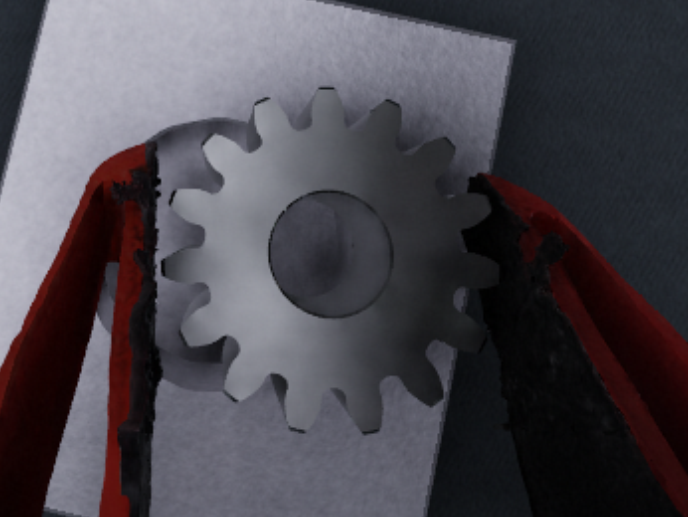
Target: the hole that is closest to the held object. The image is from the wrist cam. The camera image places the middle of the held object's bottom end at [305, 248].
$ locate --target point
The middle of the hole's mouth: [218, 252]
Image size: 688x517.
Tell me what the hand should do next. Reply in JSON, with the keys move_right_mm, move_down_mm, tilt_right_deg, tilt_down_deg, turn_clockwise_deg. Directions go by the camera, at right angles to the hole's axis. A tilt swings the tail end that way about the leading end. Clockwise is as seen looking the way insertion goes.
{"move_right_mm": -13.8, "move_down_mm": 1.6, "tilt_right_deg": 0, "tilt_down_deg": 7, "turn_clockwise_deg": 0}
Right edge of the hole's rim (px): [354, 253]
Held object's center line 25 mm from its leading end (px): [329, 253]
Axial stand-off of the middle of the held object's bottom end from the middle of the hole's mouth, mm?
Can't tell exactly from nearly end-on: probably 0 to 11 mm. A look from the side would help.
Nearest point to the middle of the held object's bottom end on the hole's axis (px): [218, 258]
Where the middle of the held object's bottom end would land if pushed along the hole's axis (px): [301, 243]
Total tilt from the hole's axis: 7°
